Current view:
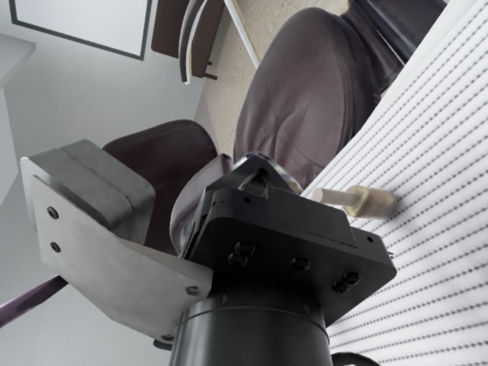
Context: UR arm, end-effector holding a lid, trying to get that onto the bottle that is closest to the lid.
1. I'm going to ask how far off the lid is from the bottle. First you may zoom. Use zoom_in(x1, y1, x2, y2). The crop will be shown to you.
zoom_in(230, 120, 370, 260)
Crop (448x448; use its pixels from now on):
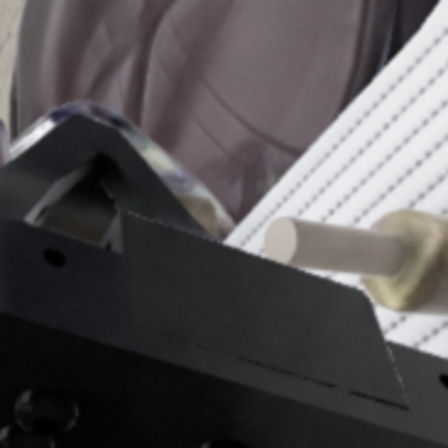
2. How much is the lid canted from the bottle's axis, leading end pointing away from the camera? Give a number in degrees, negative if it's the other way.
-5
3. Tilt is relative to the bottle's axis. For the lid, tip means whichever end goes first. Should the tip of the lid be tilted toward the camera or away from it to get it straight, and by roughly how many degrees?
Away from the camera, 5°
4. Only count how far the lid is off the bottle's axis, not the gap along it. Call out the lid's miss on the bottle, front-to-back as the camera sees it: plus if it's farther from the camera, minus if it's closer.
-5 mm
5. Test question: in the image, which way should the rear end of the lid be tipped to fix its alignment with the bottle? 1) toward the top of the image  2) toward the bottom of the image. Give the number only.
2
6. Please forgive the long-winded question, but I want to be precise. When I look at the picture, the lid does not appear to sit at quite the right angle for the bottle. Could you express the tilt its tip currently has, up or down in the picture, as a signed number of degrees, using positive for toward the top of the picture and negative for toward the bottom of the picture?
-5°
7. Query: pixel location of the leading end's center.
(199, 232)
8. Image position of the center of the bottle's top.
(279, 241)
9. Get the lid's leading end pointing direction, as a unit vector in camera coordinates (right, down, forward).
[0.92, 0.20, 0.32]
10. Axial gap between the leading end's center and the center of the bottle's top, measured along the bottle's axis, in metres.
0.026 m
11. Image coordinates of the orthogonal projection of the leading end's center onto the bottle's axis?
(187, 229)
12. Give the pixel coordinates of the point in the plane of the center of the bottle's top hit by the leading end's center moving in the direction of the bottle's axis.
(292, 244)
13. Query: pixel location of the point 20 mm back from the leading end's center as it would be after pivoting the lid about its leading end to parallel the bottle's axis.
(120, 222)
